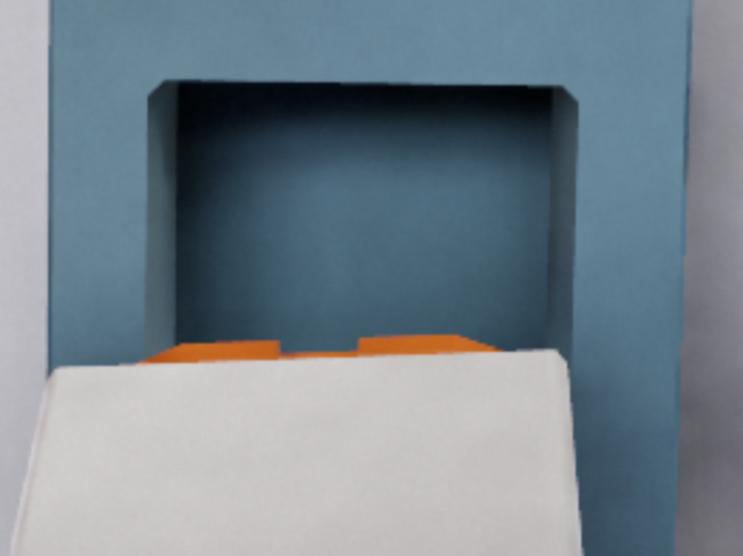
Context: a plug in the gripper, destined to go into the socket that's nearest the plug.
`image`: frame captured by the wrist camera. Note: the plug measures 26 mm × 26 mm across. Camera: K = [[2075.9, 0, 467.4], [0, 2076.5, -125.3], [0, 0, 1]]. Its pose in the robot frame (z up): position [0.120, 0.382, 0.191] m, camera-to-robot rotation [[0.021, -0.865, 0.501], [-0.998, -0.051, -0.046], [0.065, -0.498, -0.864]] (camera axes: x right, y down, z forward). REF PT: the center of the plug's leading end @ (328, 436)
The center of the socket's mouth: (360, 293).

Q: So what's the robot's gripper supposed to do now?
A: Tilt the plug's tail end 26° nearer to the camera, pivoting on its leading end. Roll it 4° clockwise, as seen from its tail end. Shift the plug 1.4 mm to the right and 3.7 mm nearer to the camera. Then push it straight in.

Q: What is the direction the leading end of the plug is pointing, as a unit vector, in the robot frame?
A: [0.88, 0.00, -0.48]

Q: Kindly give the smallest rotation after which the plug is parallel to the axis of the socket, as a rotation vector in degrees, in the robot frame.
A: [0, 26, 0]

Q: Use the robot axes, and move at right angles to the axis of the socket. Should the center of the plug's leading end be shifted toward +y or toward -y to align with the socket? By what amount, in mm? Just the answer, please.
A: 1.4 mm -y

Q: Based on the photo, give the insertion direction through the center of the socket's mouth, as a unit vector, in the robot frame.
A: [0.57, 0.00, -0.82]
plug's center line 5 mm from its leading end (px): (324, 505)
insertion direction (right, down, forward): [-0.04, -0.09, 1.00]
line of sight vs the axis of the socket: 17°
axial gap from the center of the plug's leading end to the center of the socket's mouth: 15.1 mm
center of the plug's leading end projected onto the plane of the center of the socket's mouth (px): (334, 350)
